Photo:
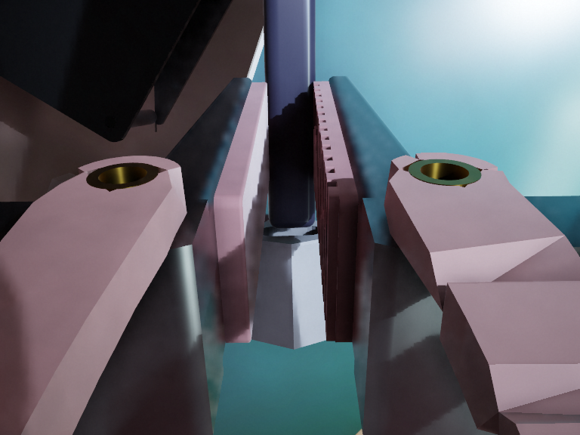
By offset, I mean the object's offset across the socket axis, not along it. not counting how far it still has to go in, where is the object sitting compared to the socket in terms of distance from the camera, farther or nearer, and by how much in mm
nearer, 2.3 mm
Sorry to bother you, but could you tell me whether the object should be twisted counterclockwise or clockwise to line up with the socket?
Clockwise
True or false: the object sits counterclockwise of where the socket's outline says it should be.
True.
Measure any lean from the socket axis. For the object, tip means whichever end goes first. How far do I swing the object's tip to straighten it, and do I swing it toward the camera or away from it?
5°, toward the camera
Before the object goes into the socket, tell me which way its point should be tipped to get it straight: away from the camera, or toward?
Toward
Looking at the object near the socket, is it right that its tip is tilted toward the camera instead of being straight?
No
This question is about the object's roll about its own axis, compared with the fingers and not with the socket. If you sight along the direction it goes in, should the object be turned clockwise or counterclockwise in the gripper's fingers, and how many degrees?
Clockwise, 7 degrees
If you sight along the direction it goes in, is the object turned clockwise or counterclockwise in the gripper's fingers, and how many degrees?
Counterclockwise, 7 degrees
